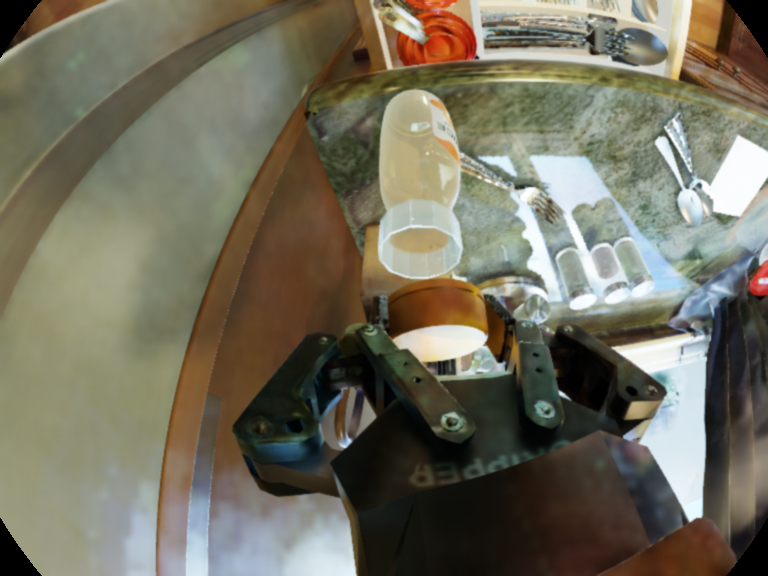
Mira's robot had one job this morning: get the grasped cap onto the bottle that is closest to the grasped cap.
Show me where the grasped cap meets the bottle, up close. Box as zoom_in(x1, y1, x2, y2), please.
zoom_in(340, 190, 520, 370)
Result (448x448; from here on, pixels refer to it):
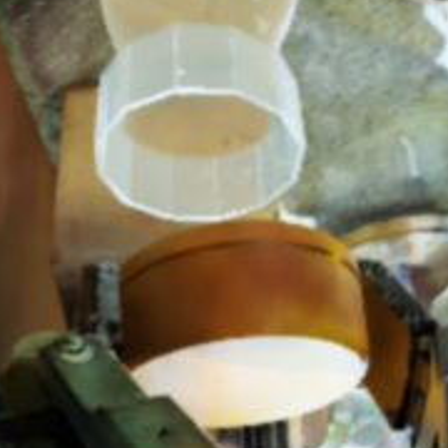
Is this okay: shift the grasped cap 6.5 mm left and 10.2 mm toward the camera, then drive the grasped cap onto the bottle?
No. Tilt the grasped cap's rear end 3.0 degrees left, pivoting on its leading end. Then make that move, and push it straight on.
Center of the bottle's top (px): [199, 161]
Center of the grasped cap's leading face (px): [234, 286]
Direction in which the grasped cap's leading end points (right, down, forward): [-0.01, -0.84, 0.54]
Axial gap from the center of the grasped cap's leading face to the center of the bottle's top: 26.7 mm
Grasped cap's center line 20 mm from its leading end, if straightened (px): [237, 371]
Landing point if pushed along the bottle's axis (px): [228, 187]
